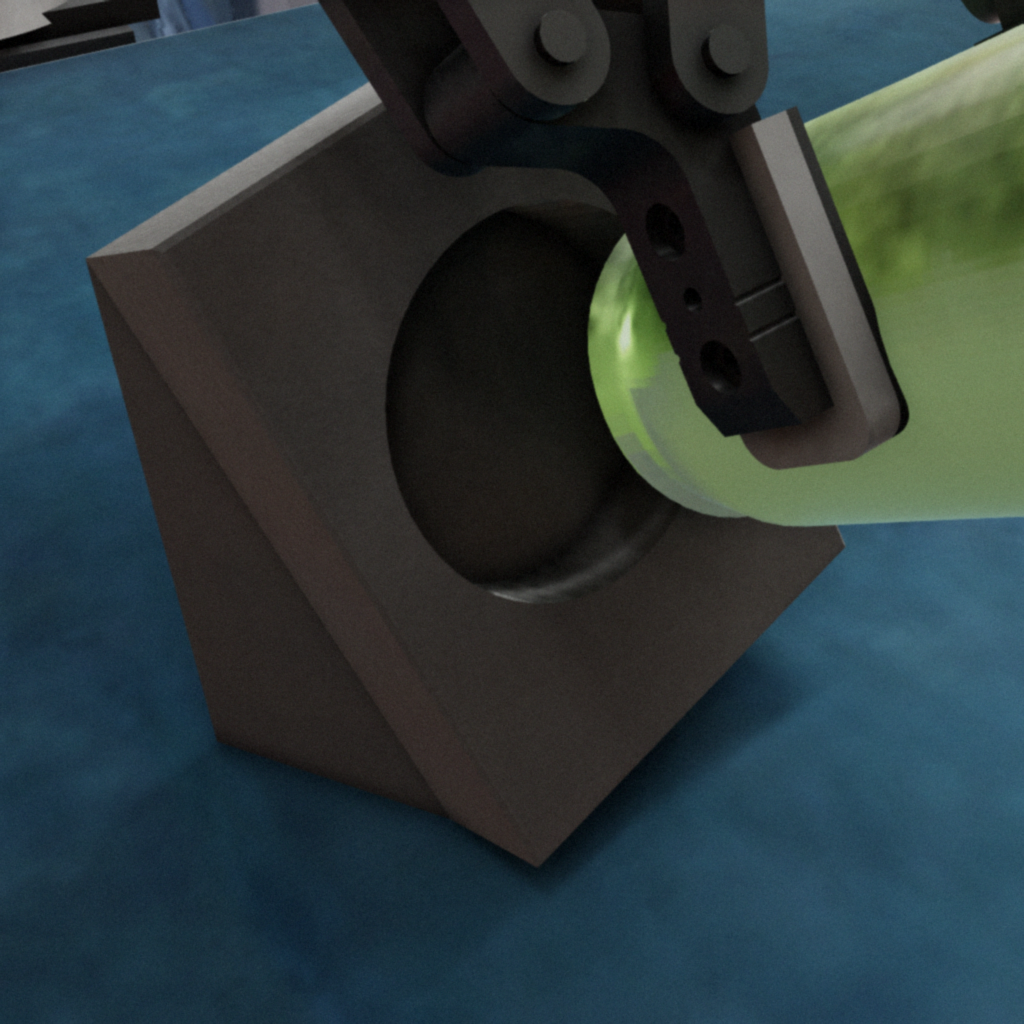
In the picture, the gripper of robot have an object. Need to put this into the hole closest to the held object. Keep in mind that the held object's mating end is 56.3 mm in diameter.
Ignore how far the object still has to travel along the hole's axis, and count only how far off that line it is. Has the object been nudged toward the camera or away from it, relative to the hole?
Away from it
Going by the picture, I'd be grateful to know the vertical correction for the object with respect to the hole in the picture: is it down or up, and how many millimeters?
Down, 9.2 mm
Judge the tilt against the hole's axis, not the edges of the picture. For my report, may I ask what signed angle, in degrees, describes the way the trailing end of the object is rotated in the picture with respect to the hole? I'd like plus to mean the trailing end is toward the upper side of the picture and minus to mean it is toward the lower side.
+8°
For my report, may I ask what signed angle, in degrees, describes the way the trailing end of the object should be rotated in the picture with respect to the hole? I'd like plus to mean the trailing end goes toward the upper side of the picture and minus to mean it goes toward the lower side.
-8°
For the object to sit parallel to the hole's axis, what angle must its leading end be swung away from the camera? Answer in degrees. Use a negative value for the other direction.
-8
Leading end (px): [727, 353]
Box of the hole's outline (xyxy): [385, 199, 707, 602]
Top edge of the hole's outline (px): [570, 199]
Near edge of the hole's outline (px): [384, 400]
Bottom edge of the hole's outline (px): [551, 605]
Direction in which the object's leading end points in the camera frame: [-0.46, 0.03, 0.89]
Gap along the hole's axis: 7.1 mm
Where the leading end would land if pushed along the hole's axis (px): [696, 353]
